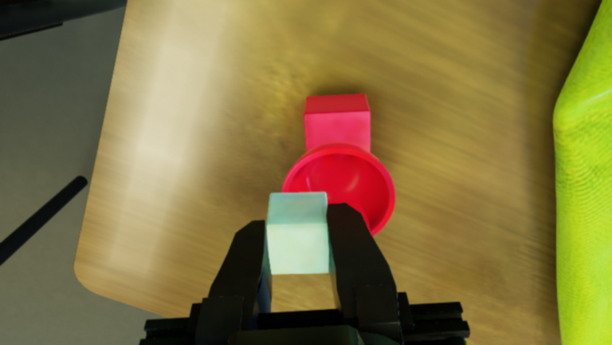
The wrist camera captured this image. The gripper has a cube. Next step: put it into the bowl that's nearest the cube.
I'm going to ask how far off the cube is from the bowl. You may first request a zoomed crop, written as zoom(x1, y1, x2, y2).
zoom(170, 25, 490, 345)
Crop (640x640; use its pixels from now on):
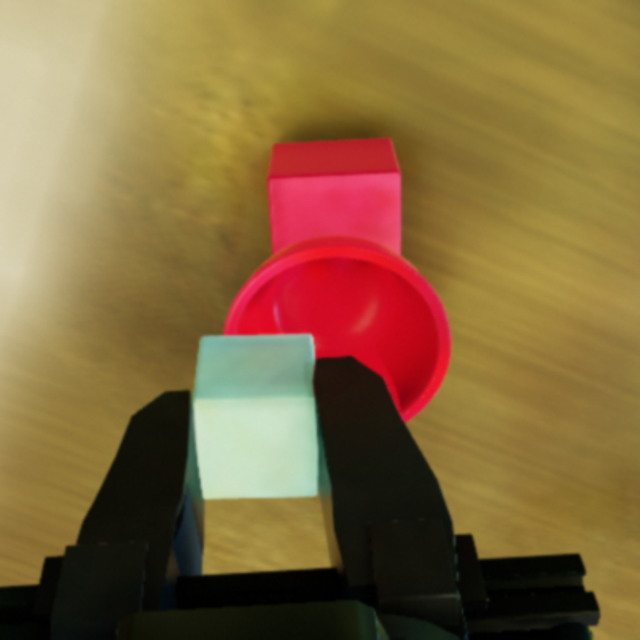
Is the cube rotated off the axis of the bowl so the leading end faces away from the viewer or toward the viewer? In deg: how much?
toward, 0.6°
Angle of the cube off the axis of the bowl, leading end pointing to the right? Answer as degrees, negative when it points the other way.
-3.4
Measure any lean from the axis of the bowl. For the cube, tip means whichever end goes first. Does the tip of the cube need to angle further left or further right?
Further right
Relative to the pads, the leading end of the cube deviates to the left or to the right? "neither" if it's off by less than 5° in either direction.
neither
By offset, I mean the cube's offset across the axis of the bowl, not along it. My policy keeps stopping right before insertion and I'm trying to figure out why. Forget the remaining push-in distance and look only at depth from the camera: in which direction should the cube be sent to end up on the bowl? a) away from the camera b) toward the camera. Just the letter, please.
b
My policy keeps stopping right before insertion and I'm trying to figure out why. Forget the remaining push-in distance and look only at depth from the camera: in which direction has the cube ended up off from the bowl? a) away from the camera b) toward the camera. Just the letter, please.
a
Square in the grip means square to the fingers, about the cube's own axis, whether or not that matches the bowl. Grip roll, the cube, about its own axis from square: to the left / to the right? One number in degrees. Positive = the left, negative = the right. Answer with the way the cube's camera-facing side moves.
-3.1
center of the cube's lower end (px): (257, 381)
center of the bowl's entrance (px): (336, 351)
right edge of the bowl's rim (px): (439, 355)
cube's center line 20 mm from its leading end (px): (257, 440)
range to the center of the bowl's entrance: 17.3 cm
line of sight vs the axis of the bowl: 30.8°
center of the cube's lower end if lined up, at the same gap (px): (336, 353)
